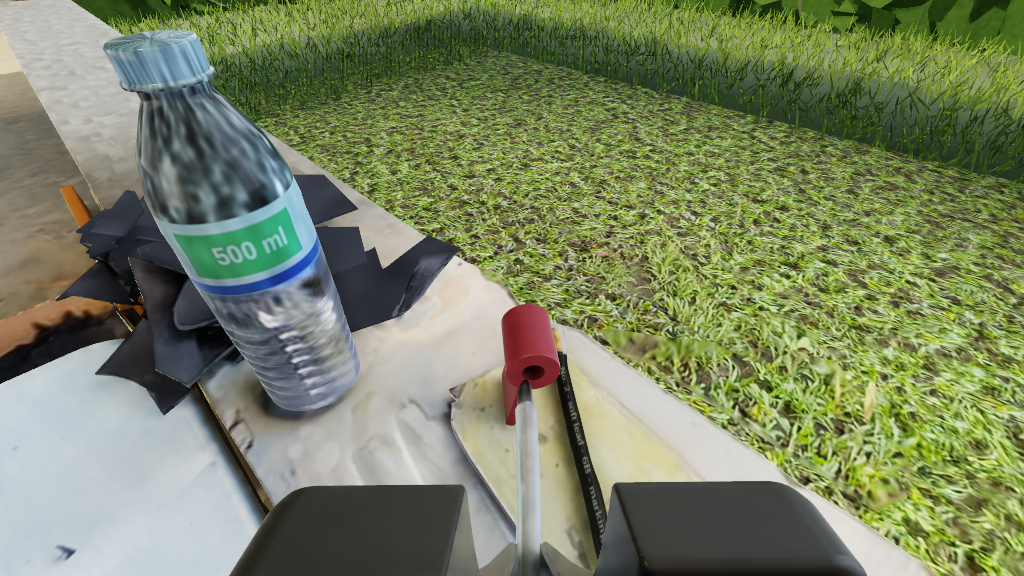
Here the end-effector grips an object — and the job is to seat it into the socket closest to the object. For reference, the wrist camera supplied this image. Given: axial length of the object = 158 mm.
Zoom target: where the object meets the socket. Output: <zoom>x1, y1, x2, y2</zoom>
<zoom>470, 360, 580, 470</zoom>
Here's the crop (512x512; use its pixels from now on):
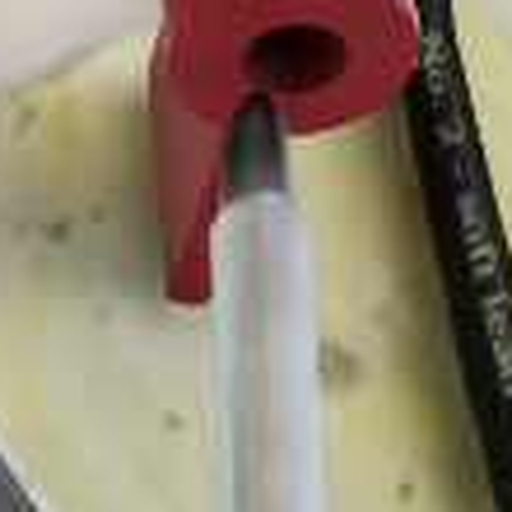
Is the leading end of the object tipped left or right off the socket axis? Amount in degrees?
Right, 4 degrees
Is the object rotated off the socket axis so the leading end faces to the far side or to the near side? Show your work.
If it were straight, the object would be seen about 53° from end-on
It's seen about 36° from end-on
Its tail end leans 53 - 36 = 17° to the near side, so its leading end points to the far side
So: Far side
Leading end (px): [258, 101]
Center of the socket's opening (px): [294, 60]
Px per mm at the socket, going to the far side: 5.6
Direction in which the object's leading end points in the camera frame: [0.02, -0.41, 0.91]
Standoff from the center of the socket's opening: 5.1 mm
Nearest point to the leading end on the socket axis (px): [300, 97]
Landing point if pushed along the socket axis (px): [253, 64]
